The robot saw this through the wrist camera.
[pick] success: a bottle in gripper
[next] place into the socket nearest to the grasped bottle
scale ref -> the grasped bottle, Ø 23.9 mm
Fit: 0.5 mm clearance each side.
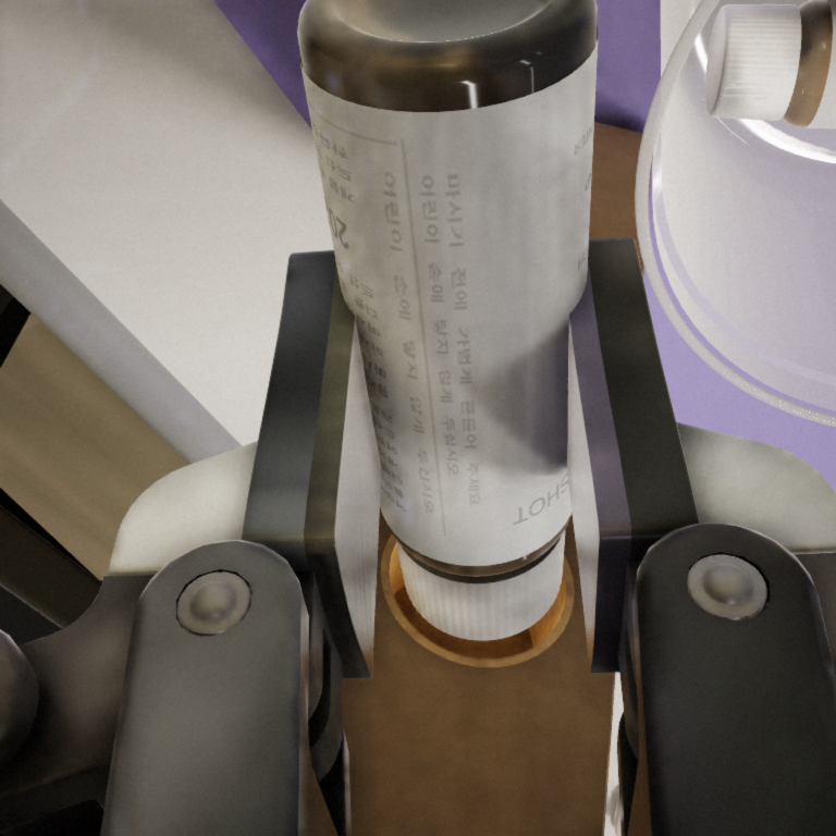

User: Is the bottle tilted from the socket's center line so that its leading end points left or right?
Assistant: right

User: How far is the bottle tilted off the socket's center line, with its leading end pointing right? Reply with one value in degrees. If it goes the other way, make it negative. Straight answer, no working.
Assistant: 13

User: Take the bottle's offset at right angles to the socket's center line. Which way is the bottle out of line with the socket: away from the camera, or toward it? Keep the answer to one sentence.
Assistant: It is out of line toward the camera.

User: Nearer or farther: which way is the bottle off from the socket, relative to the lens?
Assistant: Nearer
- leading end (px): (482, 575)
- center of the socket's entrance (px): (478, 576)
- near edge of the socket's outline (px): (451, 652)
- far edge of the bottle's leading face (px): (503, 515)
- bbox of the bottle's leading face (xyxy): [405, 513, 562, 643]
